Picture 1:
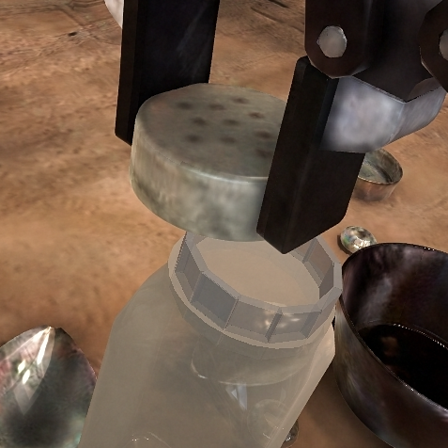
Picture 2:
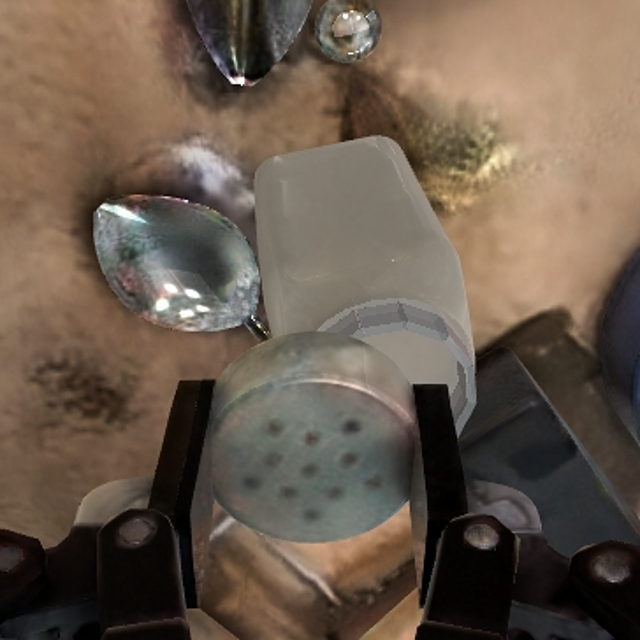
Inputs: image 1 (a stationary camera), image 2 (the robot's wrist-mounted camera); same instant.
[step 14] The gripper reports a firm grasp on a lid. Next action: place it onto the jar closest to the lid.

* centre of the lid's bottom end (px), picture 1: (220, 186)
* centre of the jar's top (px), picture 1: (265, 251)
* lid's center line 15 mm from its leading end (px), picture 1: (233, 127)
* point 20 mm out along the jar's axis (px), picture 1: (298, 177)
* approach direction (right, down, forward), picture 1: [-0.27, 0.79, 0.54]
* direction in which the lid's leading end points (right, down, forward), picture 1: [-0.16, 0.83, 0.54]
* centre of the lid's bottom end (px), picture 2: (312, 414)
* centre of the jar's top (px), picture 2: (392, 398)
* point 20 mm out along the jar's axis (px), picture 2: (409, 456)
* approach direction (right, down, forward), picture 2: [-0.12, -0.44, 0.89]
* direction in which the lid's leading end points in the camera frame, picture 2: [-0.02, -0.50, 0.87]
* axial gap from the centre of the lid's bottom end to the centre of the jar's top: 5.2 mm
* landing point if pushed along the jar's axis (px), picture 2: (309, 400)
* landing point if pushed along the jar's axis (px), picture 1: (213, 205)
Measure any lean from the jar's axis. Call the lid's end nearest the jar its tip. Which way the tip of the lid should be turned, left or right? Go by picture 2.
It should be turned to the left.
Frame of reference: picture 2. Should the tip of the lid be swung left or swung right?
It should be swung left.
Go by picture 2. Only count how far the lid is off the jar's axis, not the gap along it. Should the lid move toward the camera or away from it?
away
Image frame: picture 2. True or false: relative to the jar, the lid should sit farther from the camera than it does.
True
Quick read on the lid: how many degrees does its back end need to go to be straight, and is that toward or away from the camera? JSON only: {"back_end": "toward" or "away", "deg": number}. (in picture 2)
{"back_end": "toward", "deg": 2}
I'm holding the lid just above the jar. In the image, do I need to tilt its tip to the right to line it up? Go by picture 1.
No
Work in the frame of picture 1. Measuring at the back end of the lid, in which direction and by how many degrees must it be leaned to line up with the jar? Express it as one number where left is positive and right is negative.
-7°
